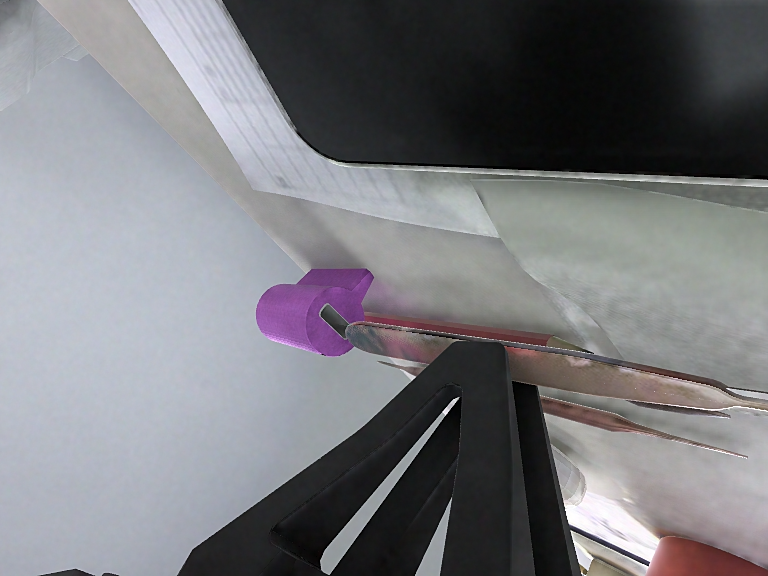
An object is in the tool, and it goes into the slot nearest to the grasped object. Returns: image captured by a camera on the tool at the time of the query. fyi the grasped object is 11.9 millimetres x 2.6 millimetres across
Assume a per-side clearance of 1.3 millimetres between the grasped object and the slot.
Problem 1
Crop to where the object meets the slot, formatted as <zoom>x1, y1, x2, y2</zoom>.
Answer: <zoom>270, 290, 440, 460</zoom>
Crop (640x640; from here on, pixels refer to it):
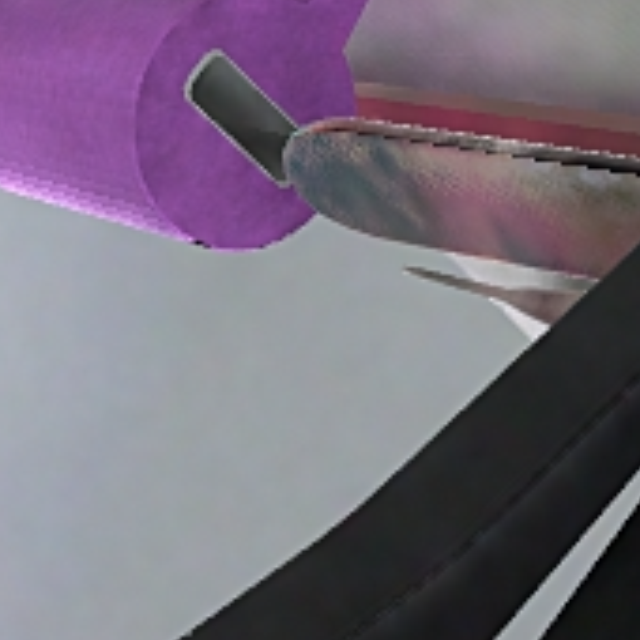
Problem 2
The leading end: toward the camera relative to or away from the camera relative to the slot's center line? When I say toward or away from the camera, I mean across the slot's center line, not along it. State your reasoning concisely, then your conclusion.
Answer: Leading end at x=291, y=167, slot at x=250, y=119
Gap along the axis ≈ 2.4 mm
Pushed straight in, it lands at x=277, y=164
Its miss has a component of 34.9 px away from the camera
Scale that way ≈ 8.83 px/mm
Offset = 34.9 / 8.83 = 4.0 mm
=> Away
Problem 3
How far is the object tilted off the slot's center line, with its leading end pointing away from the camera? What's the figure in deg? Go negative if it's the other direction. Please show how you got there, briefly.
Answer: If it were straight, the object would be seen about 35° from end-on
It's seen about 41° from end-on
Its tail end leans 41 - 35 = 6° away from the camera, so its leading end points toward the camera
=> -6
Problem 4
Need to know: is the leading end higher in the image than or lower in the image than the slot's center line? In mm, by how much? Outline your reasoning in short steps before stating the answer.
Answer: Leading end at x=291, y=167, slot at x=250, y=119
Gap along the axis ≈ 2.4 mm
Pushed straight in, it lands at x=277, y=164
Its miss has a component of 38.8 px down in the image
Scale that way ≈ 10.63 px/mm
Offset = 38.8 / 10.63 = 3.7 mm
=> Lower, 3.7 mm
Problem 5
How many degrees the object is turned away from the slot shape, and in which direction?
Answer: 23° clockwise
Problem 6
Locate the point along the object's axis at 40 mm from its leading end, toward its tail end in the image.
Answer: x=629, y=223
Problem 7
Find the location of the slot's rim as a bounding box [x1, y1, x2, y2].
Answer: [184, 49, 313, 187]
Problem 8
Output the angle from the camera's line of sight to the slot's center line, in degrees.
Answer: 33°
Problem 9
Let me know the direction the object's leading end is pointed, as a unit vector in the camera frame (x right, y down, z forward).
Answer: [-0.71, -0.03, 0.70]
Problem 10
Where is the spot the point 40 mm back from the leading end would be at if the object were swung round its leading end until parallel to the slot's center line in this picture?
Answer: x=589, y=226
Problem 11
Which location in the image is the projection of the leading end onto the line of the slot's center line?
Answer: x=264, y=122
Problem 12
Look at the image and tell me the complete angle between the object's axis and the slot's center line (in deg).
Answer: 7°
